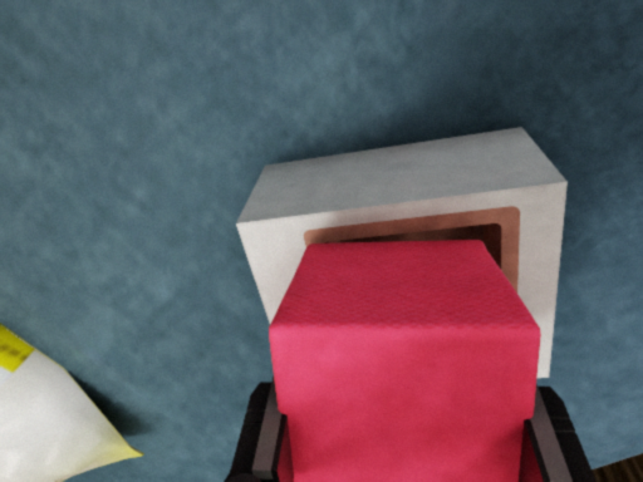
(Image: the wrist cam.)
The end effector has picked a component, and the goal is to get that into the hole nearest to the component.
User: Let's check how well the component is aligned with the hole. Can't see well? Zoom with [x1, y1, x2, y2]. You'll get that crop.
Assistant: [220, 70, 600, 450]
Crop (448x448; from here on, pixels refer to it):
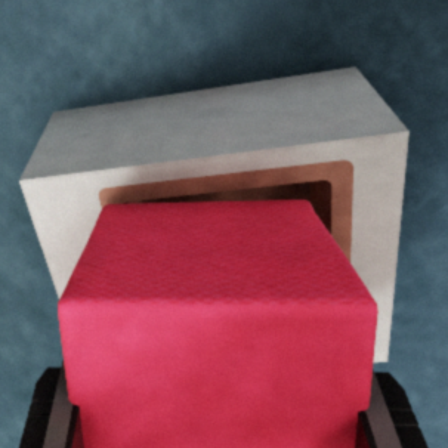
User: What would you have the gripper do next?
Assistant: Swing the component's back end 14° away from the camera, pivoting on its leading end. Turn it 6° counterclockwise, as seen from its back end. Move the component 9.9 mm right. Then push it straight in.
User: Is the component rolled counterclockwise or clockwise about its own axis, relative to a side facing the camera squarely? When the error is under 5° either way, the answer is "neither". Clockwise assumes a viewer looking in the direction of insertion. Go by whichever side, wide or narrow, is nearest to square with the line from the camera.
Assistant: neither
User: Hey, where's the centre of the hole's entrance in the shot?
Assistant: (231, 272)
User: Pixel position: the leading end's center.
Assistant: (205, 291)
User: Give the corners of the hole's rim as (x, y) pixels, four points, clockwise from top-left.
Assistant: (118, 203), (332, 178), (330, 334), (151, 345)
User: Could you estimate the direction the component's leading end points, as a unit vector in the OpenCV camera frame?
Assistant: [0.12, -0.32, 0.94]
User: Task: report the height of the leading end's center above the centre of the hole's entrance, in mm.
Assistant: 9.4 mm
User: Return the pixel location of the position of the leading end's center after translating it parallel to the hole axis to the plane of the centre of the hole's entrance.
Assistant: (204, 274)
